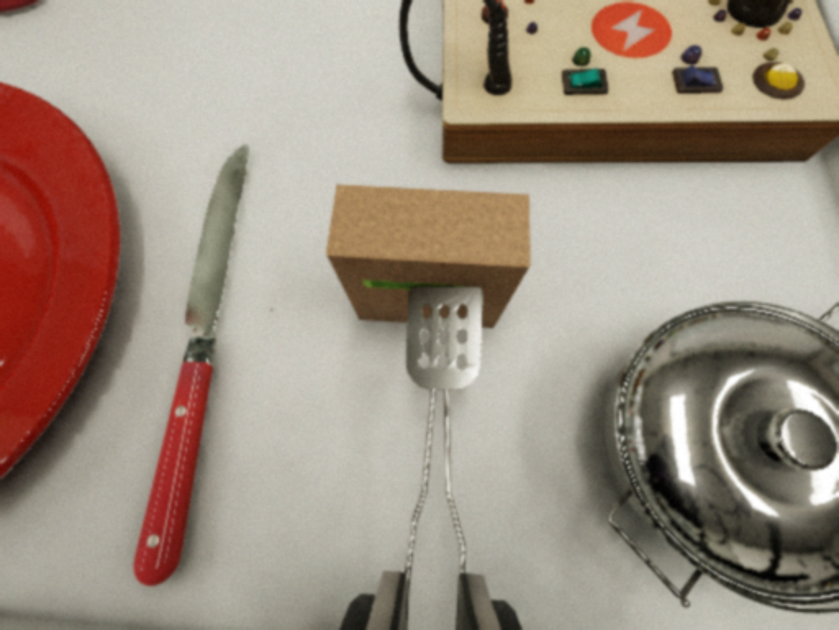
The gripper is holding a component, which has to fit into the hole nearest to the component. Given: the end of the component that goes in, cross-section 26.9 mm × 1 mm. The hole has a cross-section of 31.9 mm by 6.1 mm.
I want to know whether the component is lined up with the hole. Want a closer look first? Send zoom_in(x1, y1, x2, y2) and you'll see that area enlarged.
zoom_in(250, 240, 590, 580)
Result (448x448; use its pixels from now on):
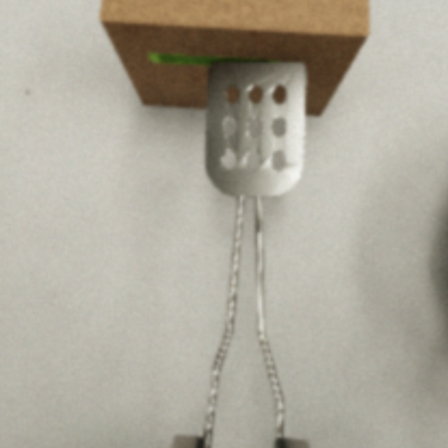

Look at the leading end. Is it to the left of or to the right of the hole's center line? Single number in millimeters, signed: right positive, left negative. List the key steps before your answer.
Leading end at [257, 61], hole at [214, 61]
Gap along the axis ≈ 0.4 mm
Pushed straight in, it lands at [257, 60]
Its miss has a component of 42.5 px right
Scale that way ≈ 3.61 px/mm
Offset = 42.5 / 3.61 = 11.8 mm
=> 11.8

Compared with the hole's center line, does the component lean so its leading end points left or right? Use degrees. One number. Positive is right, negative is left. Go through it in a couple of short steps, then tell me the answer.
Leading end at [257, 61]
50 mm back along its center line: [248, 249]
If it were straight, that would be at [247, 249]
The difference has a component of 1.3 px right
At about 4.1 px/mm, that's 1.3 / 4.1 = 0.3 mm
Its tail end leans asin(0.3 / 50) = 0° that way
=> 0

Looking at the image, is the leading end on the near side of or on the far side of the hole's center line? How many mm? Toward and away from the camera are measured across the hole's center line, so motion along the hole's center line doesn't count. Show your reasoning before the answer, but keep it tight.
Leading end at [257, 61], hole at [214, 61]
Gap along the axis ≈ 0.4 mm
Pushed straight in, it lands at [257, 60]
Its miss has a component of 3.8 px to the near side
Scale that way ≈ 1.37 px/mm
Offset = 3.8 / 1.37 = 2.8 mm
=> 2.8 mm to the near side

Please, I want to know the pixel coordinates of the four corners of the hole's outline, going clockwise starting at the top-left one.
[156, 53], [272, 60], [271, 68], [159, 62]

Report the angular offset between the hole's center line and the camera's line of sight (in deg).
68

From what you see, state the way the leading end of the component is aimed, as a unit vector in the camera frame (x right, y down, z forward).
[0.06, -0.94, 0.32]

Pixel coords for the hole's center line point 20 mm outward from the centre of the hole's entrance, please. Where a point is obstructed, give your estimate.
[209, 130]

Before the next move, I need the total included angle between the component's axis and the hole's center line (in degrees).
1
